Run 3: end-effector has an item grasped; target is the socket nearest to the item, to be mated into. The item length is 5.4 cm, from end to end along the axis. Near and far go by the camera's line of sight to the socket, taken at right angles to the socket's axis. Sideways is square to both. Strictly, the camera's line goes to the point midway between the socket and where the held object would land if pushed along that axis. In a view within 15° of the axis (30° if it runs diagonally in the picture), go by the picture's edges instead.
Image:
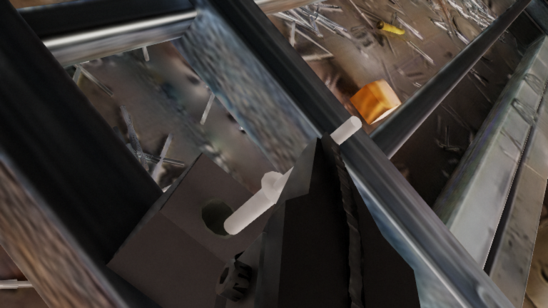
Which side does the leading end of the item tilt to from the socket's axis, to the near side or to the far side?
far side

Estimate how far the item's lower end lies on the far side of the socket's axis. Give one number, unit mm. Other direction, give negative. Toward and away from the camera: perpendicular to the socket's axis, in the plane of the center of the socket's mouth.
0.5

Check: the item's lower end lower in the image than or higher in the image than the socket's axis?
lower

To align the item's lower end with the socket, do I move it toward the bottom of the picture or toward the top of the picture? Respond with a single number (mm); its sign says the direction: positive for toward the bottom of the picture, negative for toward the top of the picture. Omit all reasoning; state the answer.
-4.1

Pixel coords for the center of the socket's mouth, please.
[219, 217]

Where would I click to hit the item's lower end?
[231, 226]

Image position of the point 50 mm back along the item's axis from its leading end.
[343, 131]

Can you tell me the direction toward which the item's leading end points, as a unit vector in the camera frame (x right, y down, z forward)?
[-0.51, 0.48, 0.71]

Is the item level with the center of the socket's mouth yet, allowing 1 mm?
yes

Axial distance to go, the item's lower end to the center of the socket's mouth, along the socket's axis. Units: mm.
0.9 mm

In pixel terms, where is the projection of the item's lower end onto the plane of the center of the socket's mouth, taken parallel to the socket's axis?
[229, 227]

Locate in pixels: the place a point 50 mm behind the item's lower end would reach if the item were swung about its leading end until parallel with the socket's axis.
[358, 121]
